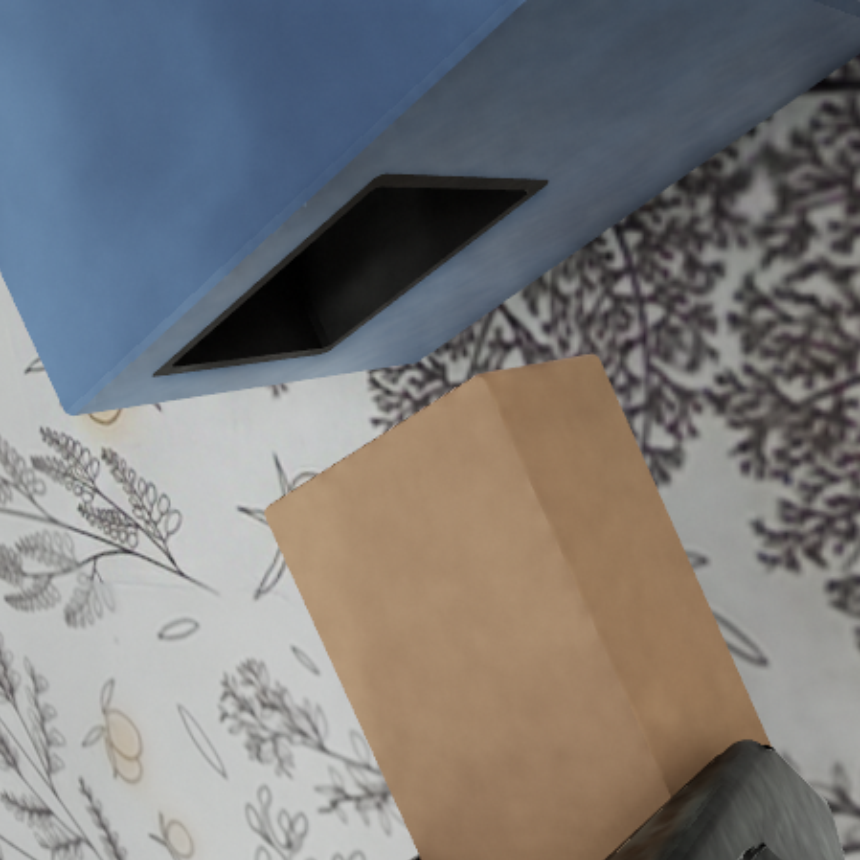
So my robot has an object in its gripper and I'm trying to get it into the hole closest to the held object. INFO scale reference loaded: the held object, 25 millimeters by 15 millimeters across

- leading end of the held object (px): (425, 430)
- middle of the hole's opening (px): (347, 280)
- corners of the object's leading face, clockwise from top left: (258, 509), (480, 369), (599, 349), (385, 475)
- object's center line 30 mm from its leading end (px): (585, 785)
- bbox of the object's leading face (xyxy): [258, 349, 599, 509]
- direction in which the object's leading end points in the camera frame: [-0.41, -0.91, -0.03]
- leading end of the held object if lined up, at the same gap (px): (427, 456)
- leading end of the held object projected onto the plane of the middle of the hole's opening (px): (334, 230)

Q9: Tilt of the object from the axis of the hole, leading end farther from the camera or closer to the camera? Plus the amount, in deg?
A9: closer, 1°

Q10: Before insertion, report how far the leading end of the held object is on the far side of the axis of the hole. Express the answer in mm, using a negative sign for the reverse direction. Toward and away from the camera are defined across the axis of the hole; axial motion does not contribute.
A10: -12.4

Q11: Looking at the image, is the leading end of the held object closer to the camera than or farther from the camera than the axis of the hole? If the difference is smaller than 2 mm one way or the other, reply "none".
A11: closer
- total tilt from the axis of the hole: 1°
